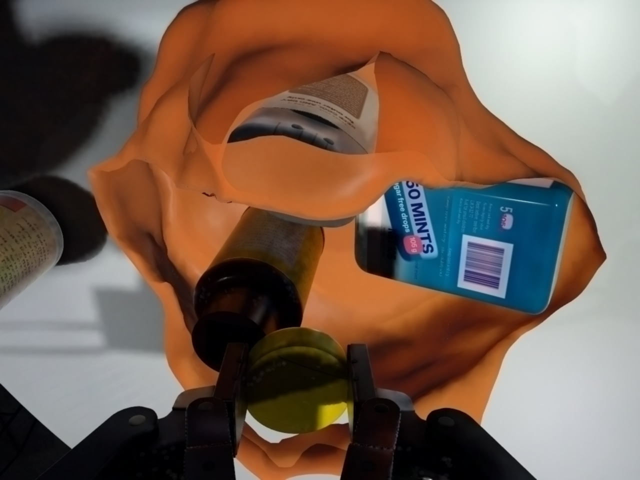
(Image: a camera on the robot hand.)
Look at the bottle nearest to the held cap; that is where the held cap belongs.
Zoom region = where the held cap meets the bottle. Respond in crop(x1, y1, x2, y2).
crop(140, 140, 480, 480)
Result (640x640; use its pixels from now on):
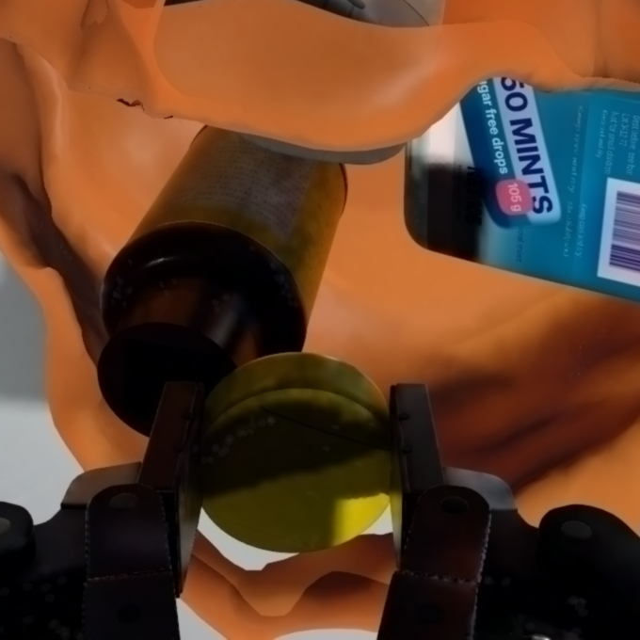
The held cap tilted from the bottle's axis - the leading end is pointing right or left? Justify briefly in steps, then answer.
Leading end at (295, 430)
10 mm back along its center line: (296, 464)
If it were straight, that would be at (286, 464)
The difference has a component of 9.3 px right
At about 5.04 px/mm, that's 9.3 / 5.04 = 1.8 mm
Its back end leans asin(1.8 / 10) = 10° that way, so its leading end points left
Final answer: left
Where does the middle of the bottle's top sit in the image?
(170, 385)
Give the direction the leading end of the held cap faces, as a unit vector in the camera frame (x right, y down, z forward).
[-0.05, -0.46, 0.89]
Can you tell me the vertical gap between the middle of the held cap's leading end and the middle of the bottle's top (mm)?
6.9
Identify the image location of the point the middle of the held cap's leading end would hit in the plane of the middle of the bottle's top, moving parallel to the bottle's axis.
(301, 409)
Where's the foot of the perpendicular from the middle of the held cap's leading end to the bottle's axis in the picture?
(160, 406)
